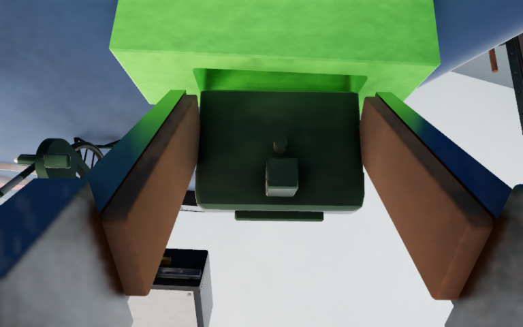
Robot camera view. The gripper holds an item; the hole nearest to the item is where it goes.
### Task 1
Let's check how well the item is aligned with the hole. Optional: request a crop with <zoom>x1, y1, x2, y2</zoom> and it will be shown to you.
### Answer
<zoom>160, 0, 450, 290</zoom>
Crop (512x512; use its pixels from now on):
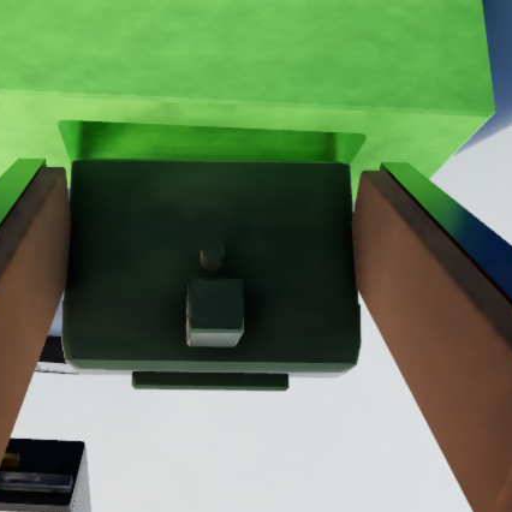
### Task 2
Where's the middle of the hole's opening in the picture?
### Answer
[208, 156]
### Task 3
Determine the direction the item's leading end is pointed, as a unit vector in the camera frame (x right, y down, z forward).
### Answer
[0.01, -0.96, 0.29]
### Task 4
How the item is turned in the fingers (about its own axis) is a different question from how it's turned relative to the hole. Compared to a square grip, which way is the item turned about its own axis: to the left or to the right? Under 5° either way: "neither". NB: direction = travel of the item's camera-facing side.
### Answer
neither
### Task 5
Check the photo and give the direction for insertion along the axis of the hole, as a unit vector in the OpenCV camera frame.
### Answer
[0.04, -0.96, 0.27]
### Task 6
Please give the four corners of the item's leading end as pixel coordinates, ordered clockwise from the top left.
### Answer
[69, 155], [352, 159], [329, 199], [84, 196]
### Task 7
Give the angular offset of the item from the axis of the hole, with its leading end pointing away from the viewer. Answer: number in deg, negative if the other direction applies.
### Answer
1.2
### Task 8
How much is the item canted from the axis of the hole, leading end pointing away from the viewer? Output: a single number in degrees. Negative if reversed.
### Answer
1.2
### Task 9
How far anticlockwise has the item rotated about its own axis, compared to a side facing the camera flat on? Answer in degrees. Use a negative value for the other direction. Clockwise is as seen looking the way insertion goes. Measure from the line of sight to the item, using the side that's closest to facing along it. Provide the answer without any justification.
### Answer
-3.1
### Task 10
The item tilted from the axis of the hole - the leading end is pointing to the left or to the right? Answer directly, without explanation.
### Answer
left
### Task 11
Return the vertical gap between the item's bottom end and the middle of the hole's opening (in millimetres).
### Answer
4.0 mm
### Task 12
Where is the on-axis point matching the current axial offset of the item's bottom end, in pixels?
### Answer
[208, 178]
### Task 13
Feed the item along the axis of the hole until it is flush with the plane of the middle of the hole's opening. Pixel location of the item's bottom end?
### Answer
[209, 156]
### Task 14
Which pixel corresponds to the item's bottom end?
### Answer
[208, 179]
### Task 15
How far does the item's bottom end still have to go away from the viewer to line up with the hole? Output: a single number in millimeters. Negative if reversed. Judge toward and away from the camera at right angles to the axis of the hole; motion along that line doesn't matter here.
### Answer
-0.2
